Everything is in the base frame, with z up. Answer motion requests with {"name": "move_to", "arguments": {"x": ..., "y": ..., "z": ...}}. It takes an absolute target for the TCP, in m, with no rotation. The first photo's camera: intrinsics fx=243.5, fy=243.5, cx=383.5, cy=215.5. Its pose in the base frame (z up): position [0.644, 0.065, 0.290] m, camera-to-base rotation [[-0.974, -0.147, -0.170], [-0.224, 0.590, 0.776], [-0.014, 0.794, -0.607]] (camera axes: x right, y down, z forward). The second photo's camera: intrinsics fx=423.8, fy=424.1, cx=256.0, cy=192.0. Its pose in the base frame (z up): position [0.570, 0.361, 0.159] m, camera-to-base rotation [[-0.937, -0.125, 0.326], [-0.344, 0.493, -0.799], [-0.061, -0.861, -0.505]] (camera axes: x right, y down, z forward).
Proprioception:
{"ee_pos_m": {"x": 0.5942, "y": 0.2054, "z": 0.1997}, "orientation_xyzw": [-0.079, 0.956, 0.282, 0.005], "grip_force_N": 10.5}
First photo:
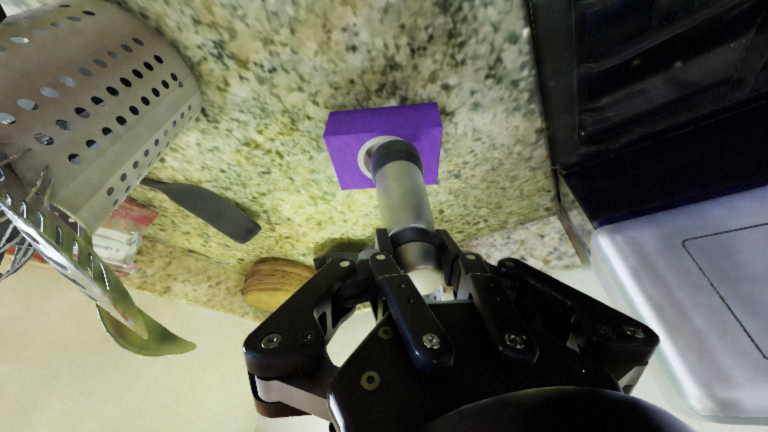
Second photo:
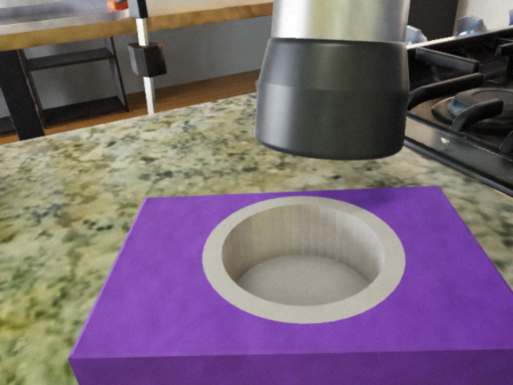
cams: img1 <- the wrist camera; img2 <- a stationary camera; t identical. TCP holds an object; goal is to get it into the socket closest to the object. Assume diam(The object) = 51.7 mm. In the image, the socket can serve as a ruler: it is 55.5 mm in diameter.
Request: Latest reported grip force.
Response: 10.5 N

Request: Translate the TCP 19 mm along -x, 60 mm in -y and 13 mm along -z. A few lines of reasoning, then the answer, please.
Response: Now at {"x": 0.5942, "y": 0.2054, "z": 0.1997}
Move by {"x": -0.0190, "y": -0.0600, "z": -0.0130}
x: 0.5942 - 0.0190 = 0.5752
y: 0.2054 - 0.0600 = 0.1454
z: 0.1997 - 0.0130 = 0.1867
Answer: {"name": "move_to", "arguments": {"x": 0.5752, "y": 0.1454, "z": 0.1867}}
